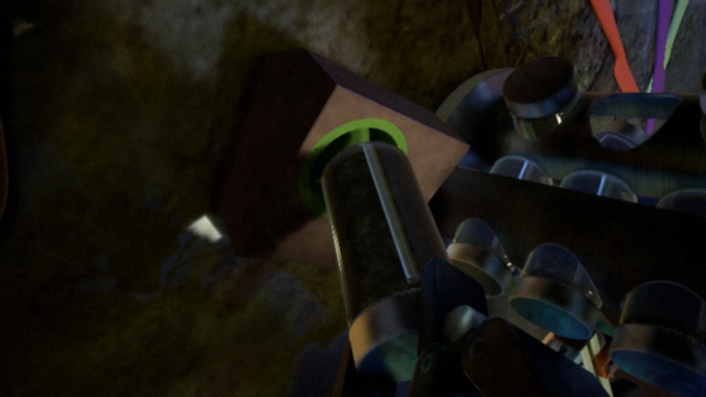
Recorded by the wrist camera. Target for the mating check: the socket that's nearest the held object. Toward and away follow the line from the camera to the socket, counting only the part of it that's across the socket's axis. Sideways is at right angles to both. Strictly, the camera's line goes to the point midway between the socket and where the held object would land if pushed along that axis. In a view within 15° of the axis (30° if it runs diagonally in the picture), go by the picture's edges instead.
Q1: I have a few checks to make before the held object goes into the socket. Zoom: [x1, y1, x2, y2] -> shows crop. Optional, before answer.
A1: [230, 10, 600, 380]
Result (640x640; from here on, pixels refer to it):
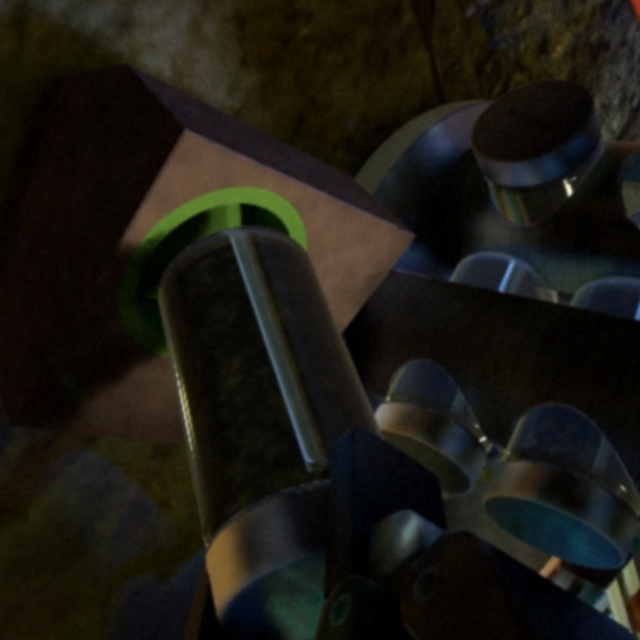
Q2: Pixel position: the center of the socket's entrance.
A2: (216, 278)
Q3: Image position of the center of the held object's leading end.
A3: (234, 282)
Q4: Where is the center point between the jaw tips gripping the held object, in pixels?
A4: (315, 519)
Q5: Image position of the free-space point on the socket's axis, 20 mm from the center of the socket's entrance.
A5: (248, 321)
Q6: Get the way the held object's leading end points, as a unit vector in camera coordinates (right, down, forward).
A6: [-0.18, -0.72, 0.67]
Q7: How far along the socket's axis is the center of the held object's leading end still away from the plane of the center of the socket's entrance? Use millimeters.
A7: 7.0 mm
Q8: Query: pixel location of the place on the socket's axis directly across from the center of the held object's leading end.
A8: (227, 293)
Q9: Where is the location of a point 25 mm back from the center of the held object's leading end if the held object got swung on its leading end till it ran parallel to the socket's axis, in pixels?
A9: (277, 338)
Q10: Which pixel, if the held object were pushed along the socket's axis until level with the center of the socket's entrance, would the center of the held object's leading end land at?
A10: (223, 268)
